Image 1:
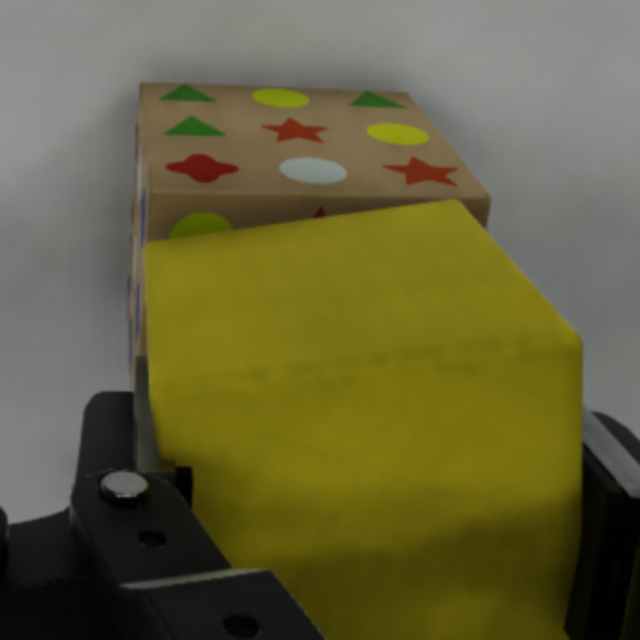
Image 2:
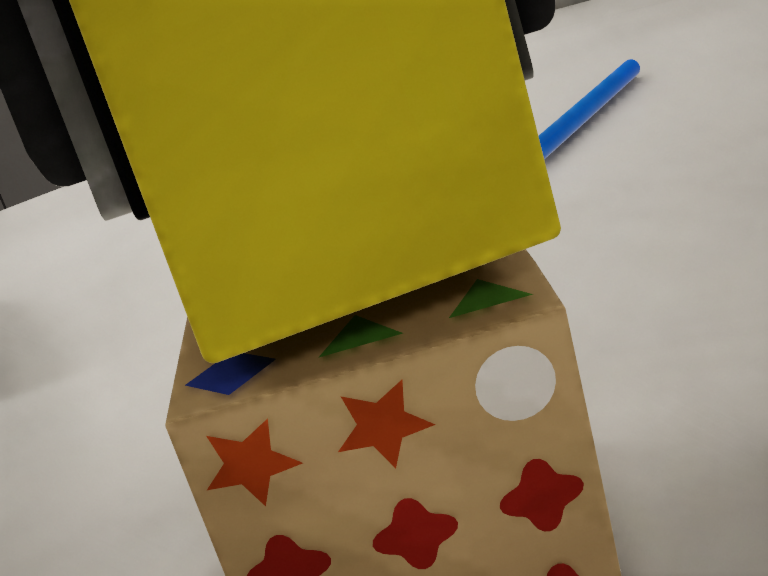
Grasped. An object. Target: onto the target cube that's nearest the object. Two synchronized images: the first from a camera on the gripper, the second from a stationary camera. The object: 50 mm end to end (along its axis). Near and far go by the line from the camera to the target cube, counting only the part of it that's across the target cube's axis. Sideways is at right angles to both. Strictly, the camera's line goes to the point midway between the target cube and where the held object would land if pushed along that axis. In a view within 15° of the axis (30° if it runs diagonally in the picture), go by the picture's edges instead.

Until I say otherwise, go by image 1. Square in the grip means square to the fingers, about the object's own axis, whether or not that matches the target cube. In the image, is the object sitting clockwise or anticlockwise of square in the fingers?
anticlockwise

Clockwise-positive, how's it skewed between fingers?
-10°

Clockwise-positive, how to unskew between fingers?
+10°

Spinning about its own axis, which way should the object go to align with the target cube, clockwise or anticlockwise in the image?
It should go clockwise.

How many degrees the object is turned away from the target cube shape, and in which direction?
11° counterclockwise

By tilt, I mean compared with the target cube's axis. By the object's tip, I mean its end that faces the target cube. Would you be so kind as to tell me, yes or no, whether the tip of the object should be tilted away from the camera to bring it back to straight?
No

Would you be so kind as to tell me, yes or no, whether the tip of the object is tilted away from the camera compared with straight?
Yes

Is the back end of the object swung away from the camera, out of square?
No

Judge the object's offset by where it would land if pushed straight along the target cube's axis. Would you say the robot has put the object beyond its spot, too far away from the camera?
Yes

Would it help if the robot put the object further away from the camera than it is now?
No
